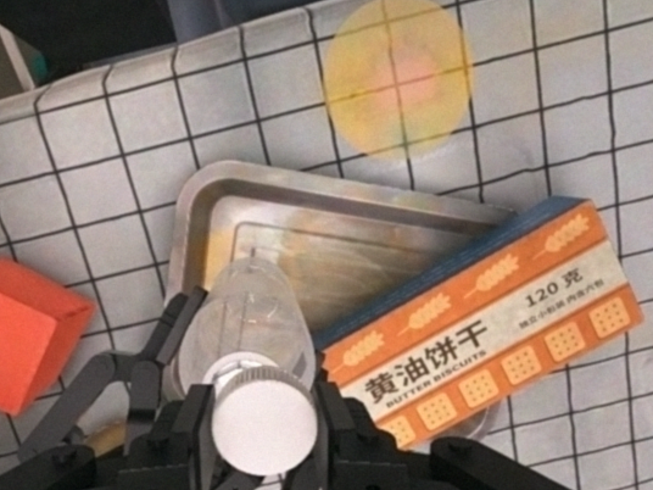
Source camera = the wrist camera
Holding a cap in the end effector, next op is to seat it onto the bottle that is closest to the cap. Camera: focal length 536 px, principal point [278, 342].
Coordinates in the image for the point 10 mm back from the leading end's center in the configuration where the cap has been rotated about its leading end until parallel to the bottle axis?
[264, 425]
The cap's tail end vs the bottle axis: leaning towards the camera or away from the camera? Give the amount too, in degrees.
0°
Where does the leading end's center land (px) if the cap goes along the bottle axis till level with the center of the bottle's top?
[264, 395]
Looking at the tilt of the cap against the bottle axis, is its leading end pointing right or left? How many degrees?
0°
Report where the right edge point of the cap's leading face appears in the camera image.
[314, 413]
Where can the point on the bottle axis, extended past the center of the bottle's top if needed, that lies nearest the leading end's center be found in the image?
[240, 423]
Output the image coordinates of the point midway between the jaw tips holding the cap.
[264, 421]
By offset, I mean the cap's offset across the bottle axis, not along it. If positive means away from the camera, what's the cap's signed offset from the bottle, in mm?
-4 mm
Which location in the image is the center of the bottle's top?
[241, 405]
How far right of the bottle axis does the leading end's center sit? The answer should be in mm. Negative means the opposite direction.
7
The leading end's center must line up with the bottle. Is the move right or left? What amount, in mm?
7 mm left
